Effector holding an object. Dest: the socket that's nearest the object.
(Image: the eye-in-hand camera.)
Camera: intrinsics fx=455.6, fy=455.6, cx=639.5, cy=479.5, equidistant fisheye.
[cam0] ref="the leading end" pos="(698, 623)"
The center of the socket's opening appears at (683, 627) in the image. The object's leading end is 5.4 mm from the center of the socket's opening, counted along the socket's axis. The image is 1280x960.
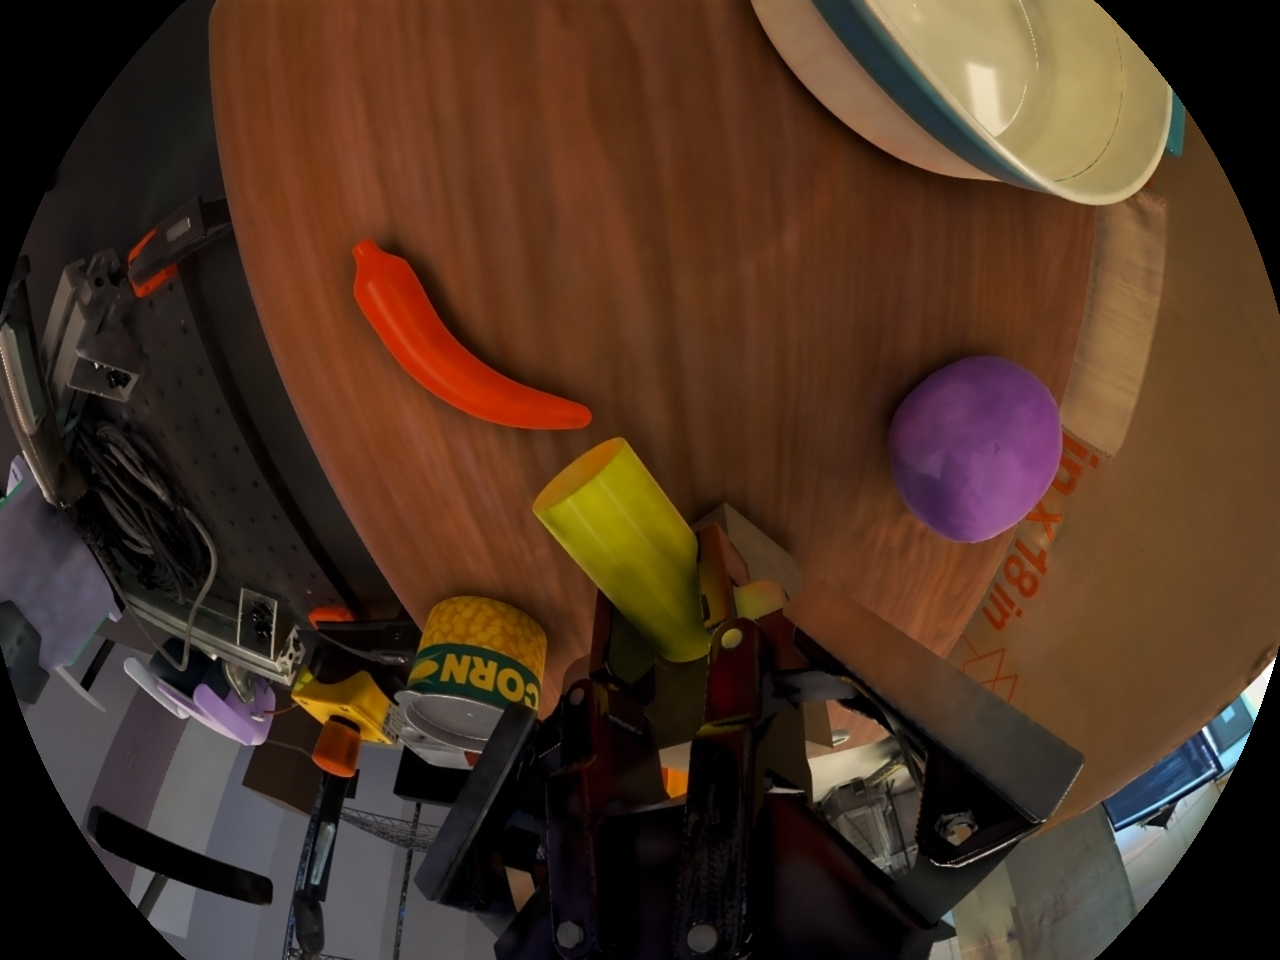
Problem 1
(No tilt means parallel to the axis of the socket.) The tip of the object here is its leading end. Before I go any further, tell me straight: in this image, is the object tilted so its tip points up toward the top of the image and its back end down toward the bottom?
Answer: No
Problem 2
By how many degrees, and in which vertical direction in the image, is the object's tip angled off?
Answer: 16.7° down
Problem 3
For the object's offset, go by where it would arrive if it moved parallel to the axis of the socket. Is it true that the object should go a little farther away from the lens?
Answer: Yes
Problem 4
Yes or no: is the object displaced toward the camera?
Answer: Yes
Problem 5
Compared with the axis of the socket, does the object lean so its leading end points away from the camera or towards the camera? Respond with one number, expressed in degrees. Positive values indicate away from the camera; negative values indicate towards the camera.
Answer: -1.3
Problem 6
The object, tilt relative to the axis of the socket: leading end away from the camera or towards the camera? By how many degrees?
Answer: 1.3° towards
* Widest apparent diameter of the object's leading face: 97 px
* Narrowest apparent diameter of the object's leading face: 57 px
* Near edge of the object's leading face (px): (728, 638)
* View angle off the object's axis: 53.3°
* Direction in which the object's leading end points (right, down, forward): [0.57, 0.76, 0.31]
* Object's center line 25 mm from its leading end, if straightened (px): (637, 589)
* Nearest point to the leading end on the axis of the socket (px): (672, 621)
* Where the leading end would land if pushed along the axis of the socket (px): (710, 629)
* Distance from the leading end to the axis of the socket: 12.6 mm
